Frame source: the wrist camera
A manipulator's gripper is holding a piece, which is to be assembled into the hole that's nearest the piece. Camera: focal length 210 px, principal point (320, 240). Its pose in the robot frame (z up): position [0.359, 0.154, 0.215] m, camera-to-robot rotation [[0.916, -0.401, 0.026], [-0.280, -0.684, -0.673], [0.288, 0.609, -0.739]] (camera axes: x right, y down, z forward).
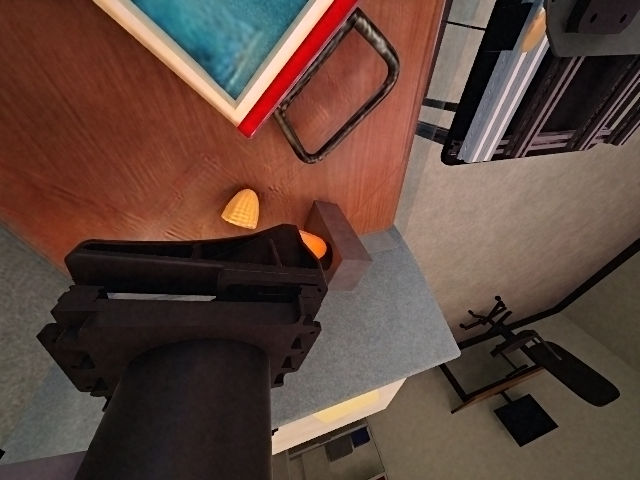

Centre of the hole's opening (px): (325, 256)
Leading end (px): (325, 248)
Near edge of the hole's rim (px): (332, 256)
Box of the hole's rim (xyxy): [319, 241, 332, 270]
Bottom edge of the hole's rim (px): (324, 270)
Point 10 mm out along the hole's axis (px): (316, 255)
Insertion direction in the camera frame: [0.90, 0.09, 0.42]
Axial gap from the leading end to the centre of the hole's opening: 2.7 mm
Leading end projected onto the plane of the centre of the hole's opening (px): (327, 248)
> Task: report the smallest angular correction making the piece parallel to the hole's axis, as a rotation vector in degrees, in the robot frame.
[-2, -3, -1]
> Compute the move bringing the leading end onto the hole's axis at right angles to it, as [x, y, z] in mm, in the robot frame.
[-5.0, -6.7, 1.7]
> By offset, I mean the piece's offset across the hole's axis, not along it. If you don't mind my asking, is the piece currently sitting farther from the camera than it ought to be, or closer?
closer
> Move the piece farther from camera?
Yes
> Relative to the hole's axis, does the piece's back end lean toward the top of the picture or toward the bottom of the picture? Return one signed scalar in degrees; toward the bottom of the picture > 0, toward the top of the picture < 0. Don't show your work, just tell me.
2.8
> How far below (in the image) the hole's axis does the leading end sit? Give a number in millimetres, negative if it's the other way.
-7.6
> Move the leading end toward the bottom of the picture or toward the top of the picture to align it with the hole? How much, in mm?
Down, 7.6 mm
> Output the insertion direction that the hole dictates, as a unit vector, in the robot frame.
[0.80, -0.60, 0.00]
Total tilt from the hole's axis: 3.5 deg
